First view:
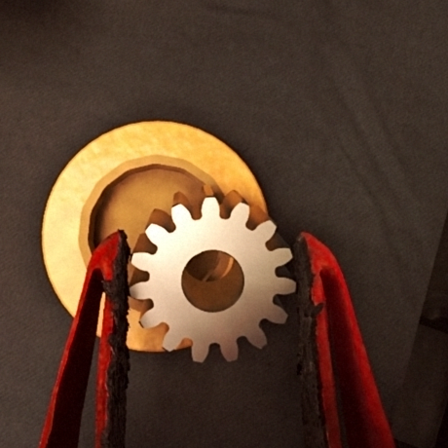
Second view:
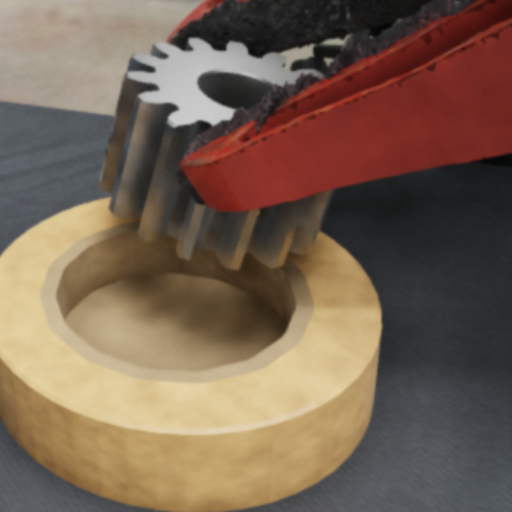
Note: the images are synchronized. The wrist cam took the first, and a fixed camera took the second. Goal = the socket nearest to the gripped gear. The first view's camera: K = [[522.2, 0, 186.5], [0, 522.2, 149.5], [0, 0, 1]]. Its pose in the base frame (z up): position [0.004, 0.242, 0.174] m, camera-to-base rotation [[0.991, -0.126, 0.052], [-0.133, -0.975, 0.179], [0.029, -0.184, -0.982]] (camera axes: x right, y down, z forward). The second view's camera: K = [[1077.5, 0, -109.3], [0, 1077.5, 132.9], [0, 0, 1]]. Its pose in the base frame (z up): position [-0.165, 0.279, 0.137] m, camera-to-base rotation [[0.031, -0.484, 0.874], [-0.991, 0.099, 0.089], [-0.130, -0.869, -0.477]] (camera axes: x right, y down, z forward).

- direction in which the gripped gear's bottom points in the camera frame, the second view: [-0.09, 0.84, 0.53]
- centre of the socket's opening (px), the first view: [156, 231]
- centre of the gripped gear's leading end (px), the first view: [207, 256]
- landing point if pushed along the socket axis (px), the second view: [206, 244]
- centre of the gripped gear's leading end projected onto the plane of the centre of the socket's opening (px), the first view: [205, 255]
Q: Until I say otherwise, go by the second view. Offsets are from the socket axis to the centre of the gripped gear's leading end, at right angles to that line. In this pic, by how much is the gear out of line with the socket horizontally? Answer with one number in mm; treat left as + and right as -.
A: -6 mm
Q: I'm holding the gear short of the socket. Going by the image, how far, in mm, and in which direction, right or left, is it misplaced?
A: 6 mm, right
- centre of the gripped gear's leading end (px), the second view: [207, 202]
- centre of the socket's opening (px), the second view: [172, 292]
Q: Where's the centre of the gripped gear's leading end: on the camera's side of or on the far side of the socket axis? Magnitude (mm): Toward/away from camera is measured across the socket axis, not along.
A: 16 mm to the far side
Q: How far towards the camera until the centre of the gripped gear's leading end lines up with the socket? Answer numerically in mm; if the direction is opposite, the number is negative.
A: +16
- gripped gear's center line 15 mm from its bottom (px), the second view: [226, 137]
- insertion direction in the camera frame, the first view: [-0.03, 0.18, 0.98]
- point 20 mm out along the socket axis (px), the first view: [154, 229]
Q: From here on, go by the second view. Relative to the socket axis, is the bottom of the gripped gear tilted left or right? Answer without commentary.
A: left
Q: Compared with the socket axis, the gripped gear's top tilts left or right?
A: right
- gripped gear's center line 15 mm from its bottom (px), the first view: [210, 269]
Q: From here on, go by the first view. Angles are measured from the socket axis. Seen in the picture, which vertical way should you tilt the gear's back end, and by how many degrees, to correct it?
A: Up, 13°
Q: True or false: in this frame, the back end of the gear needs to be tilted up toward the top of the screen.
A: True
